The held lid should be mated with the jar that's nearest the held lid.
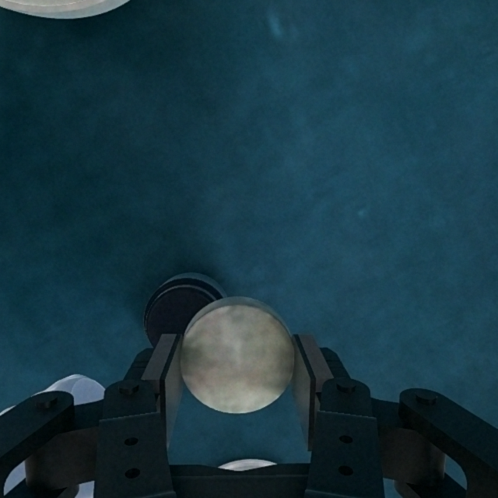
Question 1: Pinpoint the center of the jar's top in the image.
(184, 326)
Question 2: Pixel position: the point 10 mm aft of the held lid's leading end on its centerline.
(237, 360)
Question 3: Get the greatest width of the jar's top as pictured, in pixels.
78 px
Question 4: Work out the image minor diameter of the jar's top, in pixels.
75 px
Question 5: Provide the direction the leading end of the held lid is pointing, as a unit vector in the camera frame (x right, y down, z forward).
[-0.03, -0.18, 0.98]
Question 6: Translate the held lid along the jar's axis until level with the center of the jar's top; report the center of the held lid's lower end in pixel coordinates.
(236, 325)
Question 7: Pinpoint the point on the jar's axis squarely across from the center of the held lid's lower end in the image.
(173, 350)
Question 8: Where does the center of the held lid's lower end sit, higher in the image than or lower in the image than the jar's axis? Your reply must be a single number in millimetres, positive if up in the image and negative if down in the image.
0.2
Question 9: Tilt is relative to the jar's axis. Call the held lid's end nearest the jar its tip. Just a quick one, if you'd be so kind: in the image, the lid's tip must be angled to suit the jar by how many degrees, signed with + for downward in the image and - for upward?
+6°
